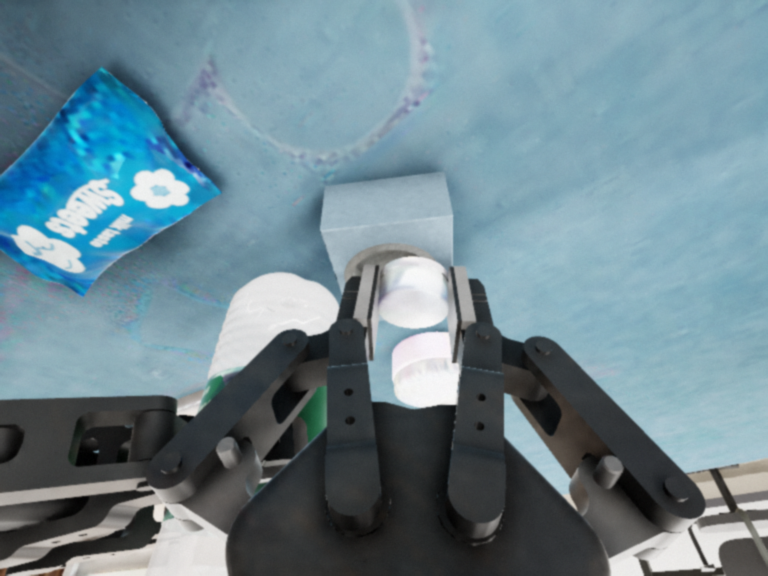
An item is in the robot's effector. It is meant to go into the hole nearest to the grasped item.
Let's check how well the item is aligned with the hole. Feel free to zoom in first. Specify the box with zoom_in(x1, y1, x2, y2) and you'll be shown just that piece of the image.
zoom_in(330, 180, 520, 370)
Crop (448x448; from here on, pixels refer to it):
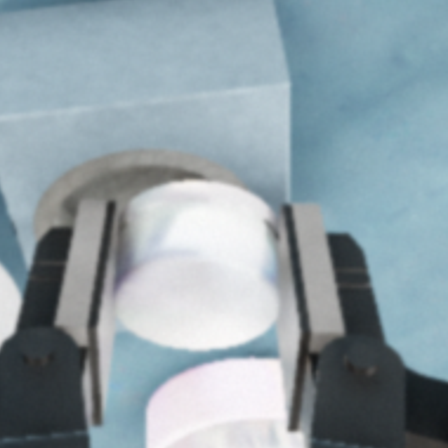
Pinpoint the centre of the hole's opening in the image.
[145, 227]
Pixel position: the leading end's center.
[198, 227]
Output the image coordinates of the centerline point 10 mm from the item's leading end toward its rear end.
[196, 269]
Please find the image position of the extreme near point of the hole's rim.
[139, 163]
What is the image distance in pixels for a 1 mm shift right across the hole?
5.1
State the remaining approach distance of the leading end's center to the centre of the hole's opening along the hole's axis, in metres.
0.0035 m
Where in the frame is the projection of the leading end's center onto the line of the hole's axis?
[146, 241]
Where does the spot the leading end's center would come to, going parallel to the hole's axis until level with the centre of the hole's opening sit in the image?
[196, 213]
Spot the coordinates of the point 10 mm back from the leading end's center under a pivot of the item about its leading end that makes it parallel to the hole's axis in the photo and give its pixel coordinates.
[202, 268]
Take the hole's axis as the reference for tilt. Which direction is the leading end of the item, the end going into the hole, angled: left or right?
right
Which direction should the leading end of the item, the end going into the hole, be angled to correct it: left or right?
left
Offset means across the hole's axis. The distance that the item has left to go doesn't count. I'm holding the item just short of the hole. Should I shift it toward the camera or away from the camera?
I should shift it away from the camera.
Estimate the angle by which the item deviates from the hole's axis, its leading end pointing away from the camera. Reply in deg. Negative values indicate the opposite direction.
-2.0
